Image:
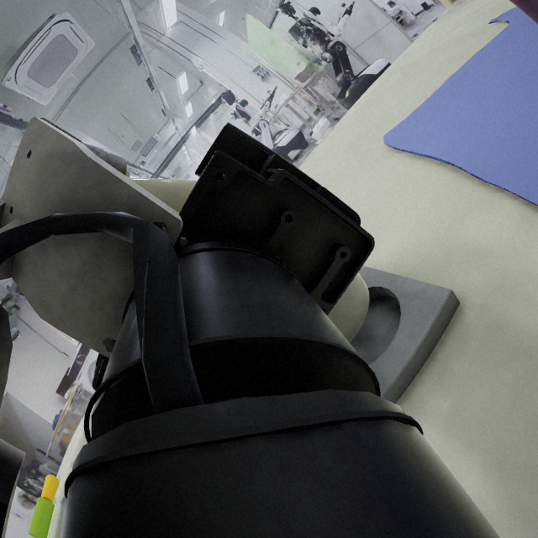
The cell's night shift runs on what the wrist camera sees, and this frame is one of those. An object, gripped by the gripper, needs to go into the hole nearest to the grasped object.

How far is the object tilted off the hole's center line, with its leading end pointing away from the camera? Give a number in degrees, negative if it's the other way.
-5

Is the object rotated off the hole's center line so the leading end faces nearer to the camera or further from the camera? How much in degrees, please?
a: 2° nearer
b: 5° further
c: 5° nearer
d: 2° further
c

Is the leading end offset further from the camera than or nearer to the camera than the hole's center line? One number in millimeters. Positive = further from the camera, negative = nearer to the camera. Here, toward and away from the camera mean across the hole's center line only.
13.3

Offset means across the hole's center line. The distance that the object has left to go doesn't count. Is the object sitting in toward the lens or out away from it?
out

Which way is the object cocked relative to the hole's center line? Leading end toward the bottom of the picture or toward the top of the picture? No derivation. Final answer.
up

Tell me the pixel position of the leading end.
(340, 315)

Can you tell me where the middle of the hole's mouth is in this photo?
(359, 326)

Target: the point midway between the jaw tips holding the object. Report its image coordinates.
(208, 242)

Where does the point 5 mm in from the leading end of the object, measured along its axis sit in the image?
(335, 312)

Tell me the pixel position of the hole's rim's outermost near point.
(387, 348)

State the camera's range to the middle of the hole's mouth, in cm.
19.7 cm

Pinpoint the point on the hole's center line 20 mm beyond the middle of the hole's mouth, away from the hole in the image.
(342, 313)

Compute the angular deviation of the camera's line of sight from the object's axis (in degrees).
59°

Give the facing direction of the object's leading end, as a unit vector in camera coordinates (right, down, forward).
[0.86, 0.46, 0.23]

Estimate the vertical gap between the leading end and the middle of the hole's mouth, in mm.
9.9 mm

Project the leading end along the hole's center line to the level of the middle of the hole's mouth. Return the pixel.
(348, 321)

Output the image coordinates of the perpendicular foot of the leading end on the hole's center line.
(351, 320)

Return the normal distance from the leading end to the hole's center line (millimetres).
13.4 mm
